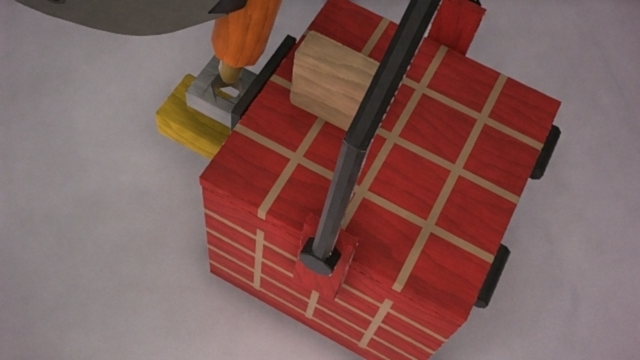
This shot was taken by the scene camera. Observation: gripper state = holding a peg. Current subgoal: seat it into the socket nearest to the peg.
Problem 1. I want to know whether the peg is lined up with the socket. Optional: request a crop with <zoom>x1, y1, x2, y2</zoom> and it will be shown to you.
<zoom>150, 0, 270, 120</zoom>
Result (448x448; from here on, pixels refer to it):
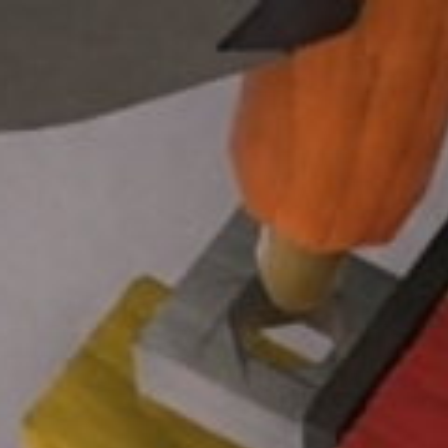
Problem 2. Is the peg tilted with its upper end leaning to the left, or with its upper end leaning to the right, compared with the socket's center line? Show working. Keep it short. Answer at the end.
Lower end at (291, 294)
30 mm back along its center line: (363, 43)
If it were straight, that would be at (285, 16)
The difference has a component of 77.7 px to the right
At about 15.67 px/mm, that's 77.7 / 15.67 = 5.0 mm
Its upper end leans asin(5.0 / 30) = 10° that way, so its lower end points to the left
Answer: right
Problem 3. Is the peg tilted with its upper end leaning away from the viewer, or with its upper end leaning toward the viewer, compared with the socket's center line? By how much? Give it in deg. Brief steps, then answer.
Lower end at (291, 294)
30 mm back along its center line: (363, 43)
If it were straight, that would be at (285, 16)
The difference has a component of 21.5 px toward the viewer
At about 11.97 px/mm, that's 21.5 / 11.97 = 1.8 mm
Its upper end leans asin(1.8 / 30) = 3° that way, so its lower end points away from the viewer
Answer: toward, 3°
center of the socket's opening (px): (289, 318)
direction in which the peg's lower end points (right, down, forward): [-0.27, 0.41, 0.87]
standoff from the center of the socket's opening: 3.2 mm
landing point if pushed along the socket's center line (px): (291, 320)
